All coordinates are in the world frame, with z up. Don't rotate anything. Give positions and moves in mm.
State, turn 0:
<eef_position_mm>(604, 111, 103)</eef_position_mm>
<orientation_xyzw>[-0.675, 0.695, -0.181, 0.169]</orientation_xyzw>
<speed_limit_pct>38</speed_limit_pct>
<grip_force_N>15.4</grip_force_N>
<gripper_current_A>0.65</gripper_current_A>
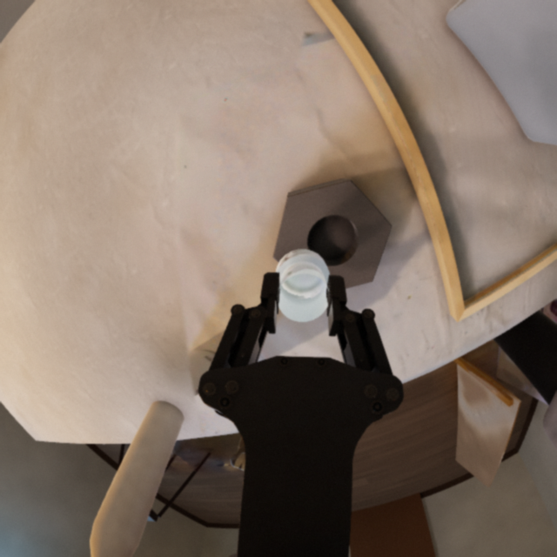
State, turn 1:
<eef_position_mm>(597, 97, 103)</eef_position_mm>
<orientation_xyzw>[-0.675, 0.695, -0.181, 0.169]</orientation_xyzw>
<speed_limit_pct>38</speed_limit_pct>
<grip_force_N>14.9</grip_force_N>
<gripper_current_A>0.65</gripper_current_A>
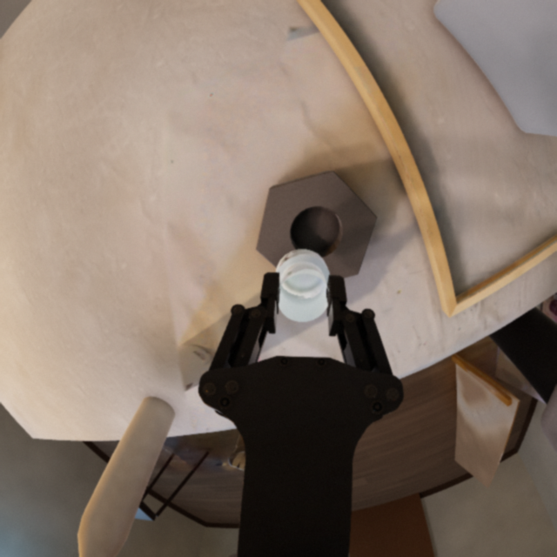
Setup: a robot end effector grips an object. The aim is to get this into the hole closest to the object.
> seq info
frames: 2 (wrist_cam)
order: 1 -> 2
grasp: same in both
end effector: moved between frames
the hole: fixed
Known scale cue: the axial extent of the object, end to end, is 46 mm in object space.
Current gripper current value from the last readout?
0.65 A
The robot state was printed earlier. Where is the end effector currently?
(597, 97, 103)
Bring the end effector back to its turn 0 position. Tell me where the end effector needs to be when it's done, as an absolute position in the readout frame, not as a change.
(604, 111, 103)
